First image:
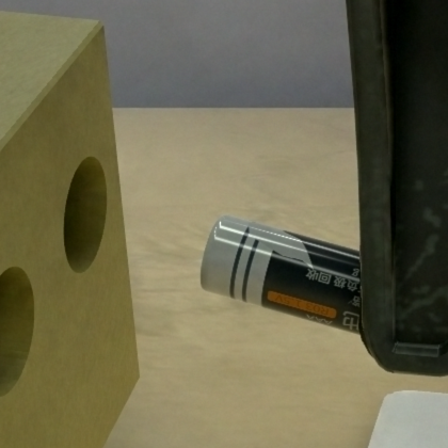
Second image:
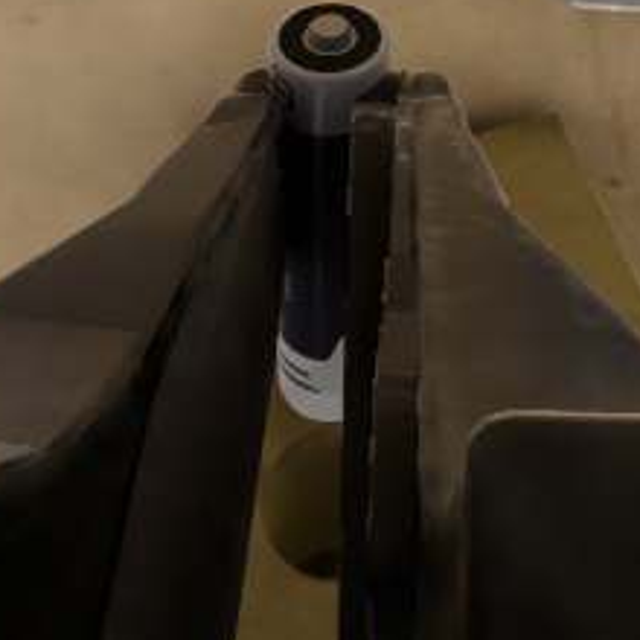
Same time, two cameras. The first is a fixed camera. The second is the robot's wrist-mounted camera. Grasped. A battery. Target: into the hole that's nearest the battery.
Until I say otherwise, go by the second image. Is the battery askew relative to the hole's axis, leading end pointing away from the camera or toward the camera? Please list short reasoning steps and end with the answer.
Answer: Leading end at (332, 377)
30 mm back along its center line: (330, 145)
If it were straight, that would be at (326, 184)
The difference has a component of 40.7 px away from the camera
At about 9.59 px/mm, that's 40.7 / 9.59 = 4.2 mm
Its tail end leans asin(4.2 / 30) = 8° that way, so its leading end points toward the camera
So: Toward

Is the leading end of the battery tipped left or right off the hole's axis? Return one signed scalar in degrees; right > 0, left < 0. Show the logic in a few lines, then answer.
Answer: Leading end at (332, 377)
30 mm back along its center line: (330, 145)
If it were straight, that would be at (326, 184)
The difference has a component of 5.5 px right
At about 11.48 px/mm, that's 5.5 / 11.48 = 0.5 mm
Its tail end leans asin(0.5 / 30) = 1° that way, so its leading end points left
So: -1

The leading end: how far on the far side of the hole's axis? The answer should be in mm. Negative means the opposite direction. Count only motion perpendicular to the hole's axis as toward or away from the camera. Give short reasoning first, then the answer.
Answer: The second image: leading end at (332, 377), hole at (337, 499)
The first image: leading end at (211, 251), hole at (86, 215)
Let g be the gap along the axis, d the offset away from the second image's camera, and s the offset to the right in the second image
s ≈ -0.1 mm
In the second image it looks 10.4 mm out along the axis: 0.45 g + 0.89 d = 10.4
In the first image it looks 16.7 mm out along the axis: 0.94 g + 0.13 d - 0.33 s = 16.7
Solving: g = 17.3 mm, d = 2.9 mm
So: 2.9

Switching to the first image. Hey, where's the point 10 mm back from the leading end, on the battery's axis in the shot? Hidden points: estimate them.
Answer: (283, 271)

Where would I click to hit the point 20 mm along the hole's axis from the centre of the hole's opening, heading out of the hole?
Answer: (230, 233)

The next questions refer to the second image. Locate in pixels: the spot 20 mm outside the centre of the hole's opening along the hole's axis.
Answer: (334, 390)

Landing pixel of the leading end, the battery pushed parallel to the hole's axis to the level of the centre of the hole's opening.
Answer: (335, 471)

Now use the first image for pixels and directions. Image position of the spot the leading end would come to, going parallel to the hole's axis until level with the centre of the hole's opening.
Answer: (86, 235)

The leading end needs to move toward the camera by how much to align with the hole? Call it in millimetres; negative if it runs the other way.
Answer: 1.2

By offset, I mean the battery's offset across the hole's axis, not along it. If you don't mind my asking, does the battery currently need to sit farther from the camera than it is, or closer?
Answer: closer

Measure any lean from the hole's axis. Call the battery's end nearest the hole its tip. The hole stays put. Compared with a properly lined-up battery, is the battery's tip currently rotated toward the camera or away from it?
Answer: The tip is rotated 2° toward the camera.

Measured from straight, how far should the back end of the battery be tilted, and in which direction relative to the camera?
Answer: 2°, toward the camera
